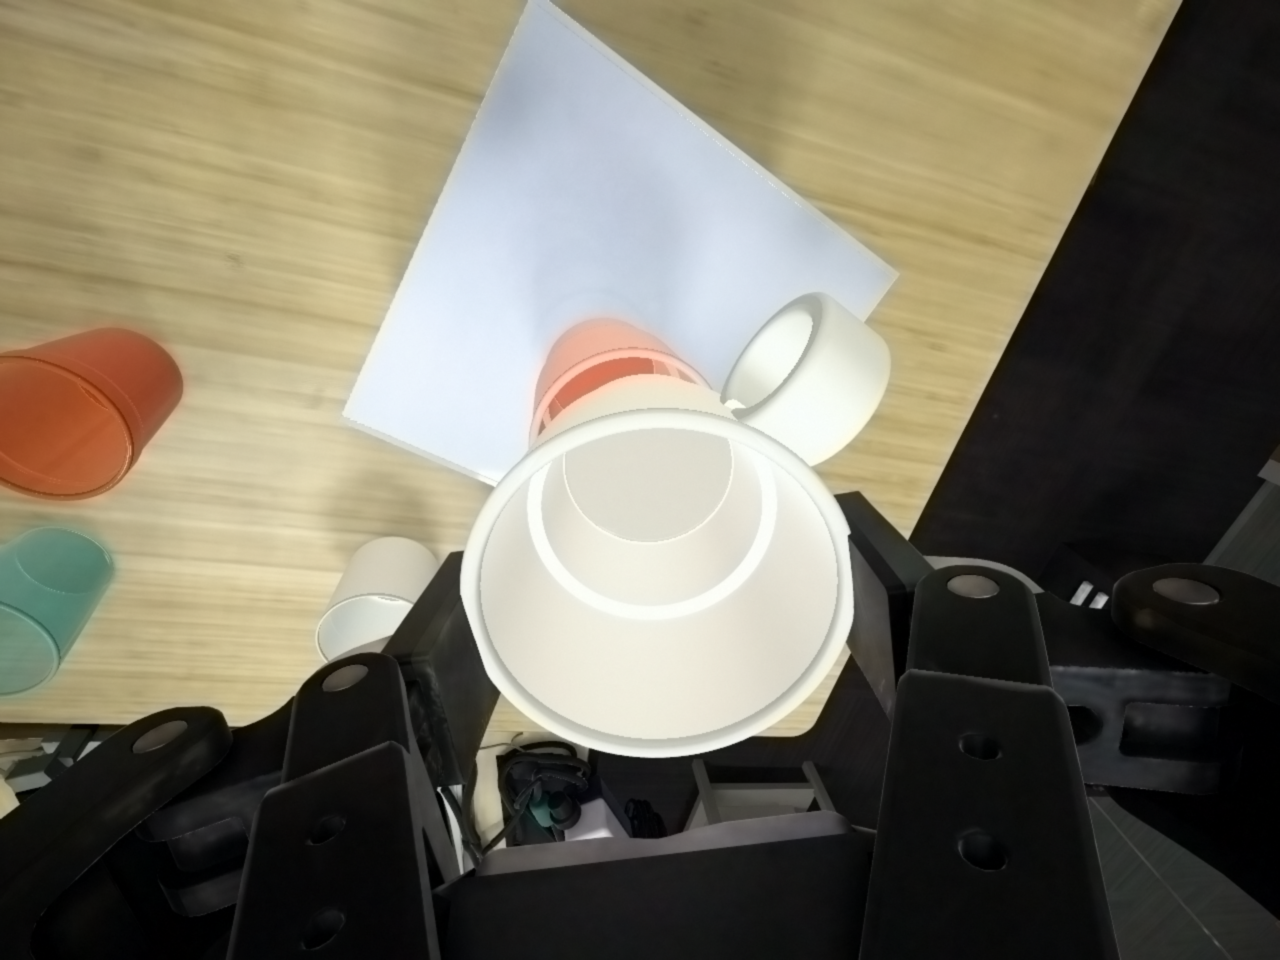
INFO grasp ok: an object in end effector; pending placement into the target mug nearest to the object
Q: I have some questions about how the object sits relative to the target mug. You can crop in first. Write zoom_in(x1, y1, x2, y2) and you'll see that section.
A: zoom_in(250, 70, 990, 810)
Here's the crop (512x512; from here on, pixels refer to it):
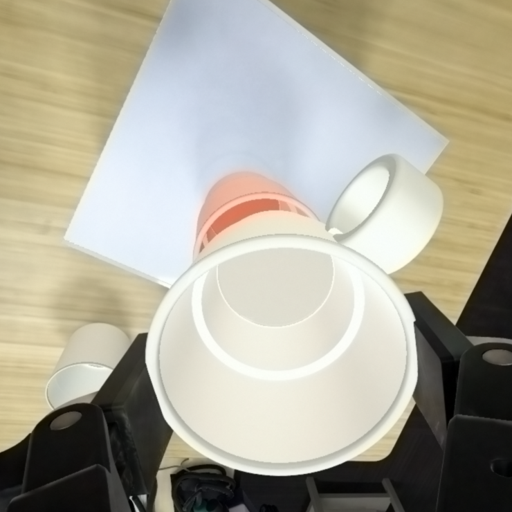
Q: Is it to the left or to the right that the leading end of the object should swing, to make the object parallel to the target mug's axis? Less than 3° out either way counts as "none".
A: left
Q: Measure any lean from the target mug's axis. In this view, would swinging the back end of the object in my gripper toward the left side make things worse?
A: Yes
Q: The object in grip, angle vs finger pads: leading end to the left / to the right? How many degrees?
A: left, 1°
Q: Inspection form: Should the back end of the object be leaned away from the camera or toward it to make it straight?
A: The back end should be leaned 11° away from the camera.
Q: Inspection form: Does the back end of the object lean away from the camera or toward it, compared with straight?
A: The back end leans 11° toward the camera.
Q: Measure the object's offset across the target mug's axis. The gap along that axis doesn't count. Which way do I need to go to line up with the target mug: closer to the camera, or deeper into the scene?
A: Deeper into the scene.
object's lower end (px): (275, 272)
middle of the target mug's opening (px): (262, 259)
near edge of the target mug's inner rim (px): (239, 203)
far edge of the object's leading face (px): (295, 326)
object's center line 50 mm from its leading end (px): (280, 336)
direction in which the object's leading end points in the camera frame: [-0.02, -0.36, 0.93]
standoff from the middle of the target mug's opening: 37 mm
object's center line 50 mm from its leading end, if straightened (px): (310, 357)
